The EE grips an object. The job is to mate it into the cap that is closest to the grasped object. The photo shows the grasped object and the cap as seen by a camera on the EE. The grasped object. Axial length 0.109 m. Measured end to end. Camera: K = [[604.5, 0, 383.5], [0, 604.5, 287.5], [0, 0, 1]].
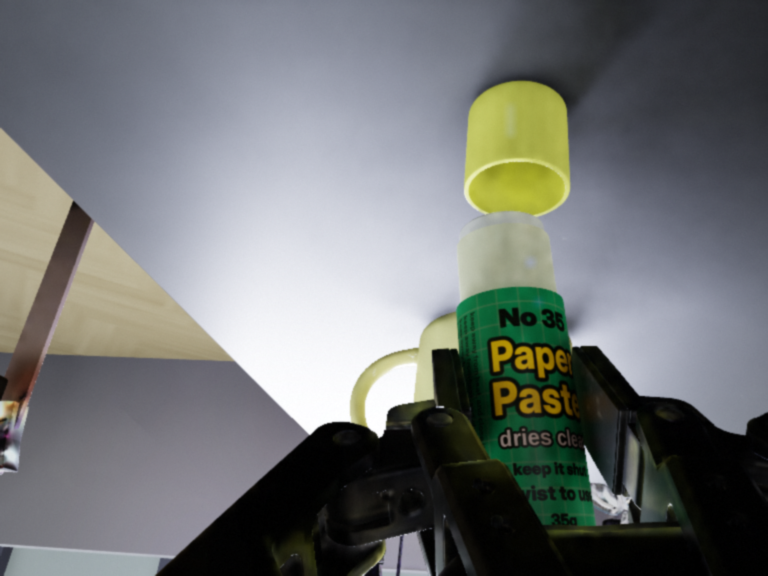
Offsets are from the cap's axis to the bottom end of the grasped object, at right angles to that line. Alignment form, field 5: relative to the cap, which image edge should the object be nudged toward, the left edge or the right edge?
Right edge
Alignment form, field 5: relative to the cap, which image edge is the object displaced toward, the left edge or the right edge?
Left edge
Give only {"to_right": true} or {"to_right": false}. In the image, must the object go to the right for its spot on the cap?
{"to_right": true}
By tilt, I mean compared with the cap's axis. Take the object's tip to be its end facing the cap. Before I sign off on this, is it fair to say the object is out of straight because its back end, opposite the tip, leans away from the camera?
Yes
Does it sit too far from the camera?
Yes.
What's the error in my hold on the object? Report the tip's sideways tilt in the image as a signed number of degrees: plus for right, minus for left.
-6°
